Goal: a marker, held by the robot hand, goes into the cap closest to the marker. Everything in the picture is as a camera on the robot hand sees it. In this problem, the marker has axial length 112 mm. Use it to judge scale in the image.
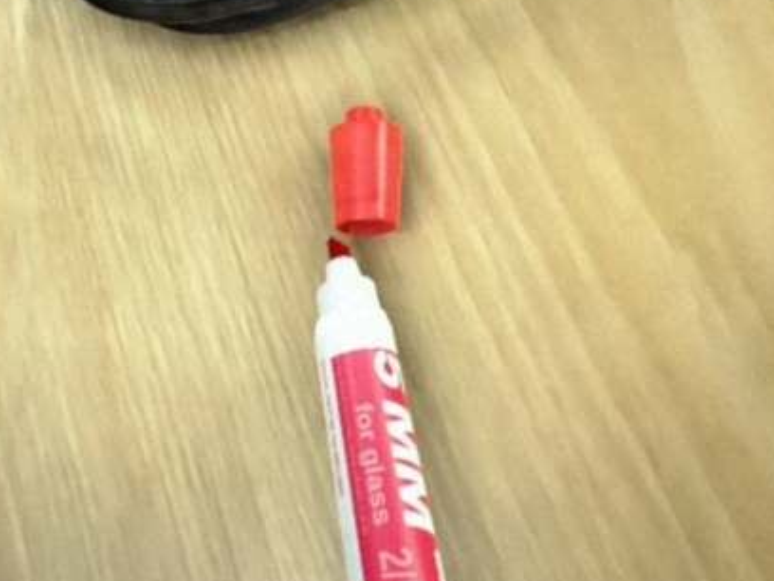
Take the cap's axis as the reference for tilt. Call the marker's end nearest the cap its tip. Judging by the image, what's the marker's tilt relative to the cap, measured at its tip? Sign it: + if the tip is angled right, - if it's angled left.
-9°
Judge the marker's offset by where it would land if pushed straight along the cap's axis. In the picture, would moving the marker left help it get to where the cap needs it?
No
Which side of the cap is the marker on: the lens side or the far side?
the lens side
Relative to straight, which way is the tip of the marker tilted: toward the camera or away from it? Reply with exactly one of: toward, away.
away
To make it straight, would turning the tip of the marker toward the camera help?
Yes
